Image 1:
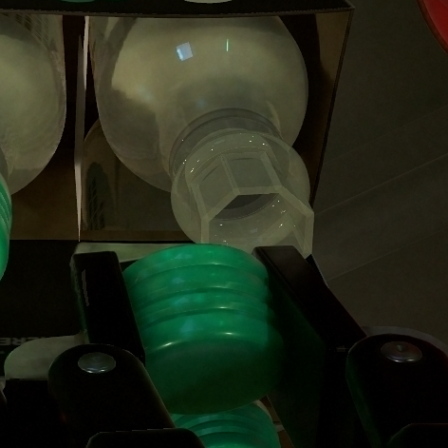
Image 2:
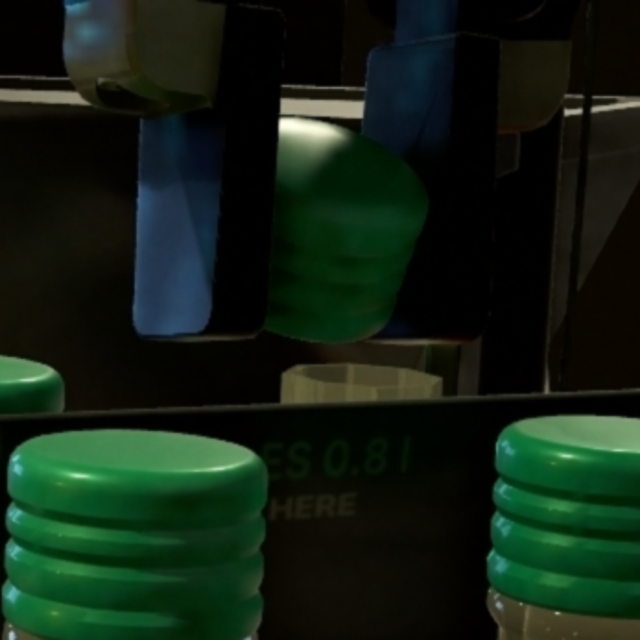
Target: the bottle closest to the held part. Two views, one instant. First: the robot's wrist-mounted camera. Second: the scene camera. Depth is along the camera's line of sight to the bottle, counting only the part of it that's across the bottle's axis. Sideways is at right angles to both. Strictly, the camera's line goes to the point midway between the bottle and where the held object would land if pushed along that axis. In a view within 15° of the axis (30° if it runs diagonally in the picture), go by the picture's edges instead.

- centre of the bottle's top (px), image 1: x=256, y=236
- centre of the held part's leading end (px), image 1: x=189, y=286
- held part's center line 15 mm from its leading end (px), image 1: x=202, y=367
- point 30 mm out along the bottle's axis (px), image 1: x=296, y=335
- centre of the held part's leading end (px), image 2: x=288, y=288
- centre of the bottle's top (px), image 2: x=362, y=375
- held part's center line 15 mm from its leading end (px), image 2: x=324, y=182
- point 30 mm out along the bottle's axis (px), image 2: x=376, y=135
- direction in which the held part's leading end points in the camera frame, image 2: [-0.27, 0.82, 0.50]
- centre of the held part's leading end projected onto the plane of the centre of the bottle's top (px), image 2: x=283, y=381
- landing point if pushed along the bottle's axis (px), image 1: x=180, y=251
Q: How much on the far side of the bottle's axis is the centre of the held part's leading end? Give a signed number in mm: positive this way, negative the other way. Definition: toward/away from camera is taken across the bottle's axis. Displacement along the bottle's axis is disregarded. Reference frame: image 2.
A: -9
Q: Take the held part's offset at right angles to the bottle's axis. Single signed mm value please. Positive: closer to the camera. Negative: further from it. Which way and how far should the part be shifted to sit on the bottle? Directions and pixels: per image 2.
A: -9
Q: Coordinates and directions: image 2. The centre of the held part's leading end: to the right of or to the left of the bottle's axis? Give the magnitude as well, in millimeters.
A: left, 10 mm
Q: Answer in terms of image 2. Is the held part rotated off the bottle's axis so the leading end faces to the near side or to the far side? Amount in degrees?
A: far side, 21 deg
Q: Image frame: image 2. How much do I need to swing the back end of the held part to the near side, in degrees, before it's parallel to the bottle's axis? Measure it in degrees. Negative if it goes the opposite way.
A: -21
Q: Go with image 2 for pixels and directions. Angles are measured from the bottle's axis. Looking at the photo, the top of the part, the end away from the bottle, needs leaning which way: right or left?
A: left
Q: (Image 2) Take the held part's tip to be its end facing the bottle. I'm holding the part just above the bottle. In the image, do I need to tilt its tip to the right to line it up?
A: Yes
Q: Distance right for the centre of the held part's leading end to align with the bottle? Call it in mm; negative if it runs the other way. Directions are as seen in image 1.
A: 13
